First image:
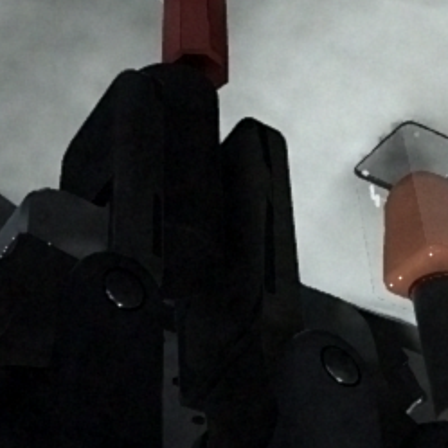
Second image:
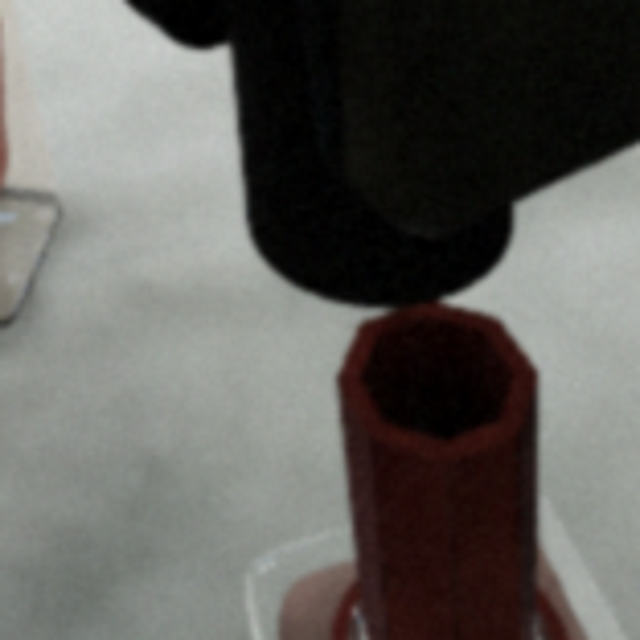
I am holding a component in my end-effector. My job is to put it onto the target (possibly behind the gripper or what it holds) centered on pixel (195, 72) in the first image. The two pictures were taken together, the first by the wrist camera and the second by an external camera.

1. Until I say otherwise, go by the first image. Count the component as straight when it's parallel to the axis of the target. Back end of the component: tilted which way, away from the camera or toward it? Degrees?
Toward the camera, 4.1°
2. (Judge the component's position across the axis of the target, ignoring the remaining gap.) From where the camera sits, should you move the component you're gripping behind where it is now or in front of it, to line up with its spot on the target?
Behind
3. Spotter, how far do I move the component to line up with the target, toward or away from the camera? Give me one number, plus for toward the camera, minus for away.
-3.2 mm
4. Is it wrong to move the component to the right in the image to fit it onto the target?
No
